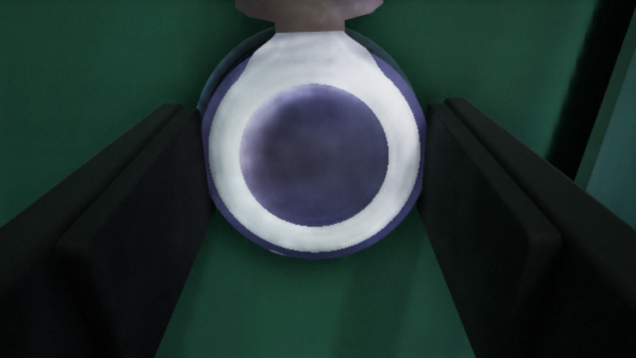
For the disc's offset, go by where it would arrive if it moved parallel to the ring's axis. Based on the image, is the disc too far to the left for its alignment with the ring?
No
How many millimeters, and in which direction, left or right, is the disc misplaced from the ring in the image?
1 mm, right
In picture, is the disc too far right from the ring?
Yes
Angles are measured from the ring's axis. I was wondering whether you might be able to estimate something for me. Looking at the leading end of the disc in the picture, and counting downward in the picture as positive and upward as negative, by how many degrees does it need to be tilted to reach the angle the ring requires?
+12°
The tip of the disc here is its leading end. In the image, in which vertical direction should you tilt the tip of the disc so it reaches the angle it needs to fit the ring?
Down
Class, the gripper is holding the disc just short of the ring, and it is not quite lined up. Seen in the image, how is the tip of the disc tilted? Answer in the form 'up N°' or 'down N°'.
up 12°
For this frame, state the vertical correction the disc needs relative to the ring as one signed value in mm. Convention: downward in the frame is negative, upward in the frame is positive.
-4 mm
